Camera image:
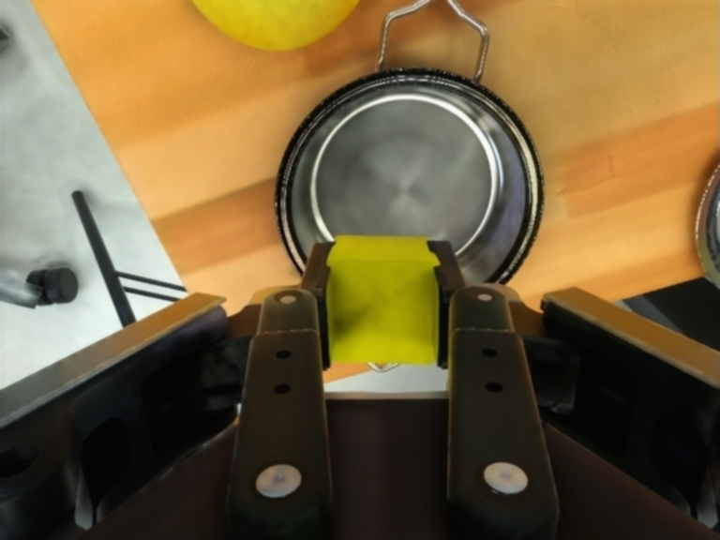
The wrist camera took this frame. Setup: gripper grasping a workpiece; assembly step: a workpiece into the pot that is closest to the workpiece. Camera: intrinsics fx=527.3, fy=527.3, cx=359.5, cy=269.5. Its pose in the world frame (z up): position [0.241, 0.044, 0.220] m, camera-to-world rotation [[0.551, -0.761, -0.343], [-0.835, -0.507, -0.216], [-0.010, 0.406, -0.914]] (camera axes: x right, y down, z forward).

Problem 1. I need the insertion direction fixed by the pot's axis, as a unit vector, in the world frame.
[0.00, 0.00, -1.00]
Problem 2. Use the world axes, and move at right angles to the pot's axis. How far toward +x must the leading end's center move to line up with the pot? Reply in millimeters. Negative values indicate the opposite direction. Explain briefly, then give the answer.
Move to the right ≈ 12.8 mm, along [0.68, -0.73, 0.00]
Move away from the viewer ≈ -8.6 mm, along [-0.73, -0.68, 0.00]
x: 12.8 × 0.68 + -8.6 × -0.73 = 15.0 mm
Final answer: +15.0
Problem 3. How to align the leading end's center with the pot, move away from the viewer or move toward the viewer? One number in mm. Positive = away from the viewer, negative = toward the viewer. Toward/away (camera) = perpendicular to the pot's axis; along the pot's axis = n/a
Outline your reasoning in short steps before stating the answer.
Leading end at [381, 280], pot at [408, 211]
Gap along the axis ≈ 39.0 mm
Pushed straight in, it lands at [378, 237]
Its miss has a component of 21.5 px away from the viewer
Scale that way ≈ 2.5 px/mm
Offset = 21.5 / 2.5 = 8.6 mm
Final answer: -8.6
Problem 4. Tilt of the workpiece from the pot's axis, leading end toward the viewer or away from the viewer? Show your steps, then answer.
If it were straight, the workpiece would be seen about 25° from end-on
It's seen about 18° from end-on
Its rear end leans 25 - 18 = 7° toward the viewer, so its leading end points away from the viewer
Final answer: Away
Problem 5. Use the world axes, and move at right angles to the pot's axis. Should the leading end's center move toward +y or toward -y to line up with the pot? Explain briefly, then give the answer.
Move to the right ≈ 12.8 mm, along [0.68, -0.73, 0.00]
Move away from the viewer ≈ -8.6 mm, along [-0.73, -0.68, 0.00]
y: 12.8 × -0.73 + -8.6 × -0.68 = -3.5 mm
Final answer: -y
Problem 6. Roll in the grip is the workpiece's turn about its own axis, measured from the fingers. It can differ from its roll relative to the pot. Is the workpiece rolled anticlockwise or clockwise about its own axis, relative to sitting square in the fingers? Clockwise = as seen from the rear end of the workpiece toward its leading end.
Clockwise
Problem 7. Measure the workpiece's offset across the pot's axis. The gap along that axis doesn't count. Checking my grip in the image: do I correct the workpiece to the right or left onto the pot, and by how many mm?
Right, 12.8 mm
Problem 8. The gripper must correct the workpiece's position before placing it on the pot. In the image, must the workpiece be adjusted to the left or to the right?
To the right
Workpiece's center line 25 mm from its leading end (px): [381, 308]
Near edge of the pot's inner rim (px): [390, 75]
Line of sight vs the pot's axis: 18°
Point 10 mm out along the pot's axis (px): [411, 219]
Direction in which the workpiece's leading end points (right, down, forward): [0.03, -0.28, 0.96]
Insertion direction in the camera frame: [0.01, -0.41, 0.91]
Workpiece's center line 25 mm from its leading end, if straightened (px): [383, 319]
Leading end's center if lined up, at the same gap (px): [418, 249]
